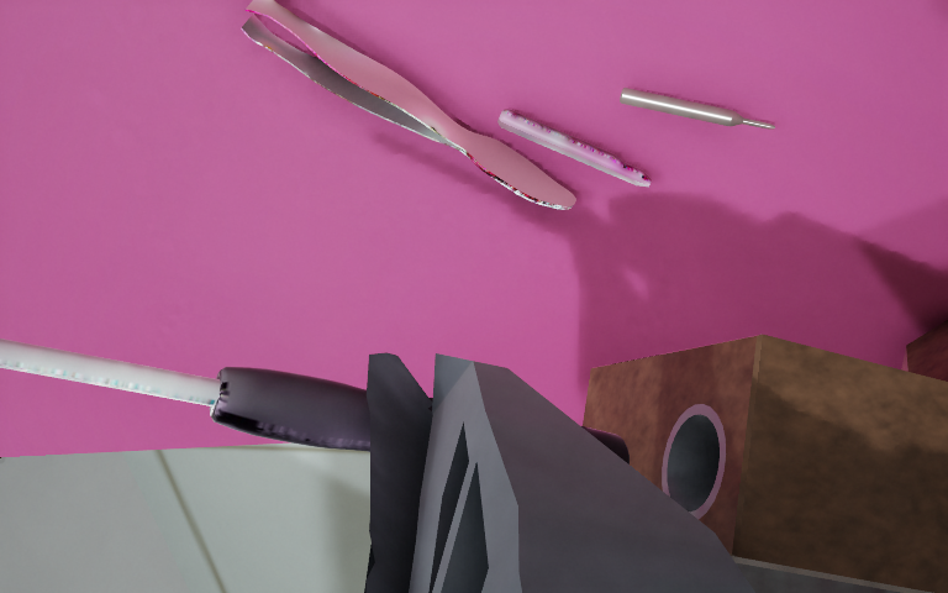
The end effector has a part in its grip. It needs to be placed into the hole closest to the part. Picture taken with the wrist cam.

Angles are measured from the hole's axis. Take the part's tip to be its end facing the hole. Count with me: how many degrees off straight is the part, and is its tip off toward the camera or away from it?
7 degrees, away from the camera.

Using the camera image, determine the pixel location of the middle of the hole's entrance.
(692, 462)

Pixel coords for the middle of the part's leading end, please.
(614, 464)

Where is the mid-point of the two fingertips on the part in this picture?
(394, 396)

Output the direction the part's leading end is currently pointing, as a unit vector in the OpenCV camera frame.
[0.89, 0.22, 0.41]

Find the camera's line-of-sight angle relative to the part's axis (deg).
56 degrees

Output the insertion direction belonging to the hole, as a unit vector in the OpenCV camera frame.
[0.93, 0.23, 0.29]

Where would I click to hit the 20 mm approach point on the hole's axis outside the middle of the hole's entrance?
(541, 431)

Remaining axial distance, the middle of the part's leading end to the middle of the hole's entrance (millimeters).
10.2 mm

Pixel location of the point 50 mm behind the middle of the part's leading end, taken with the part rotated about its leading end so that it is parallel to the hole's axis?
(182, 376)

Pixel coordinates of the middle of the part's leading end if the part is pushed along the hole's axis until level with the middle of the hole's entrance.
(690, 480)
